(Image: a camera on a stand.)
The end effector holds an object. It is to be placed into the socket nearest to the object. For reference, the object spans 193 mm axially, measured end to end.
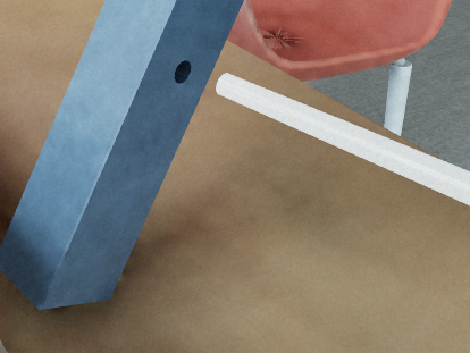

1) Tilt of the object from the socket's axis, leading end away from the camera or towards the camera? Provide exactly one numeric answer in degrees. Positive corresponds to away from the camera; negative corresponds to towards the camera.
1
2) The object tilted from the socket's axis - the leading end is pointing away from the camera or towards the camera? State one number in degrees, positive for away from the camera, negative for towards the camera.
1
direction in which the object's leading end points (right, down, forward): [-0.70, -0.36, 0.62]
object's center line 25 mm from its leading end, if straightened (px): (310,122)
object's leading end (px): (223,83)
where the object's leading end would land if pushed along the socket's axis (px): (181,65)
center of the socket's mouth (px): (182,72)
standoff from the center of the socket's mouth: 14.6 mm
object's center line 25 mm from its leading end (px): (310,120)
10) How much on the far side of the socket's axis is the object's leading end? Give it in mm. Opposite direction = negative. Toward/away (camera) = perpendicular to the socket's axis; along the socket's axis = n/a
-1.9
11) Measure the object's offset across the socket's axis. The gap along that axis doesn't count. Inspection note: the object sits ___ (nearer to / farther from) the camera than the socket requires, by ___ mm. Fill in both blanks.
Nearer to, 1.9 mm
